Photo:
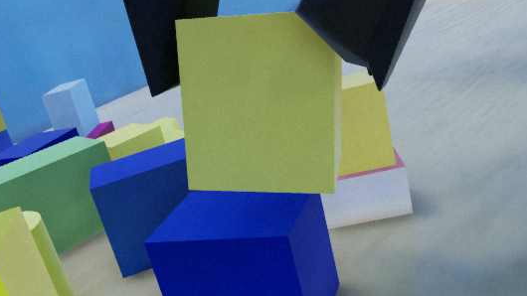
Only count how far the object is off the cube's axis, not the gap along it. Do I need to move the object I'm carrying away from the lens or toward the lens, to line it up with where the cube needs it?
I need to move it away from the lens.
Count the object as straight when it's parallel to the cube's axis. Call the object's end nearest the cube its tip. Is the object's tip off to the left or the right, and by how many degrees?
The left, 12°
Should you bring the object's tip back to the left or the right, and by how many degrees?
The right, 12°
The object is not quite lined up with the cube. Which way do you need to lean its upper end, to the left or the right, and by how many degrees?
To the left, 12°
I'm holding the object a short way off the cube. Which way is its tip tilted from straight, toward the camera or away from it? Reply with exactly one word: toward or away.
toward
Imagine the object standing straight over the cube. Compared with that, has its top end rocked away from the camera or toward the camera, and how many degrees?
Away from the camera, 4 degrees.
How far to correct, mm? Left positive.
10.5 mm
